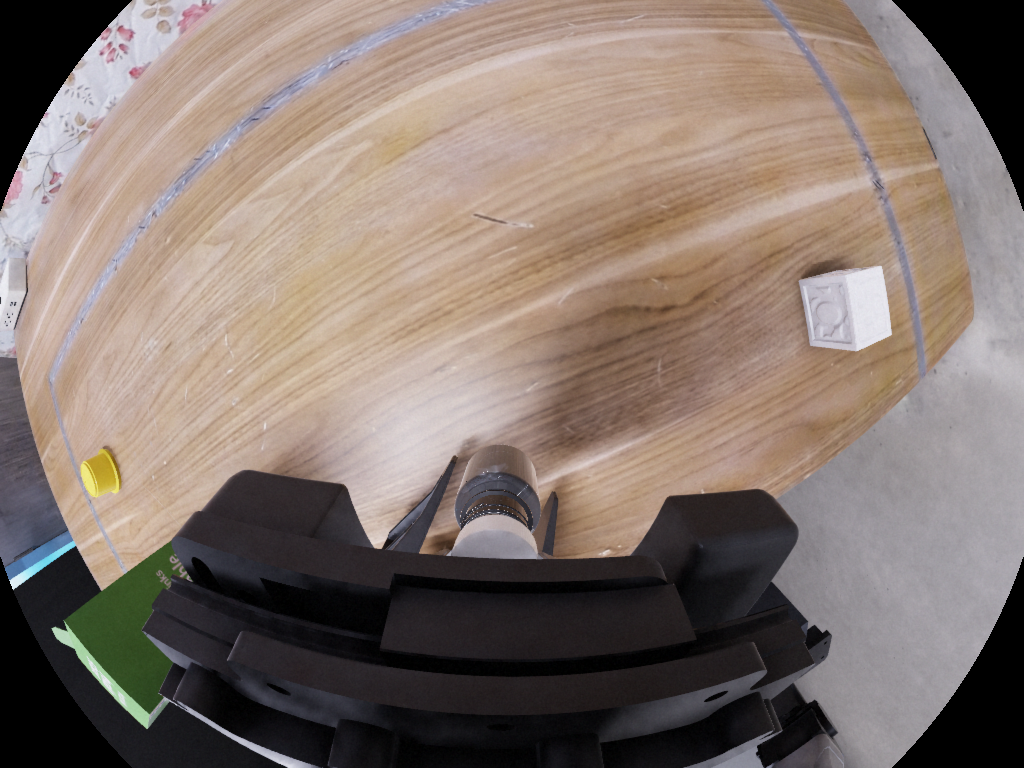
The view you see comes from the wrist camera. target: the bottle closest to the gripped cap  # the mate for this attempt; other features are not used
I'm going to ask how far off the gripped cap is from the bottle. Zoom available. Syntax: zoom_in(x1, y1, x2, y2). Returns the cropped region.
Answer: zoom_in(420, 460, 550, 590)
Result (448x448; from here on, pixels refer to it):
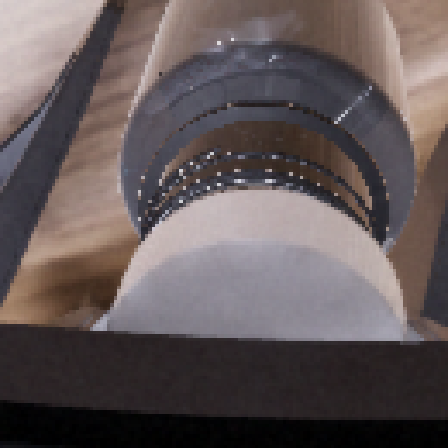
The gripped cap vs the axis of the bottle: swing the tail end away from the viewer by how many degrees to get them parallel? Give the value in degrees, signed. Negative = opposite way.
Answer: 11
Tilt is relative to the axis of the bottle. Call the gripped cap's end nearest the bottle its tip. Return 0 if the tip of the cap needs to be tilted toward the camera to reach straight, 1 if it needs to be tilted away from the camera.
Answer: 0
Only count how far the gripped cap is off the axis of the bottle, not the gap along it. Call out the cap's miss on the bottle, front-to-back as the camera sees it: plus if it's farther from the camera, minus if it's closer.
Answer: +2.0 mm
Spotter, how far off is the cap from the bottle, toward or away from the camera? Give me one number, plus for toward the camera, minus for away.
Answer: -2.0 mm
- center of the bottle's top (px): (257, 279)
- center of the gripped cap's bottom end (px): (260, 319)
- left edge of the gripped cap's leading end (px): (118, 304)
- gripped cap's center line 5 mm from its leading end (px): (259, 335)
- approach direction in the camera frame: [0.01, -0.15, 0.99]
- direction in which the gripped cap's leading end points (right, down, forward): [0.00, 0.04, 1.00]
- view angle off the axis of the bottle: 33 degrees
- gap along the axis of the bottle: 6.8 mm
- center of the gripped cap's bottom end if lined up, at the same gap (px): (255, 307)
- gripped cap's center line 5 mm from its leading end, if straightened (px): (259, 341)
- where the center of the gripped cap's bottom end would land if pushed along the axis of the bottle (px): (263, 292)
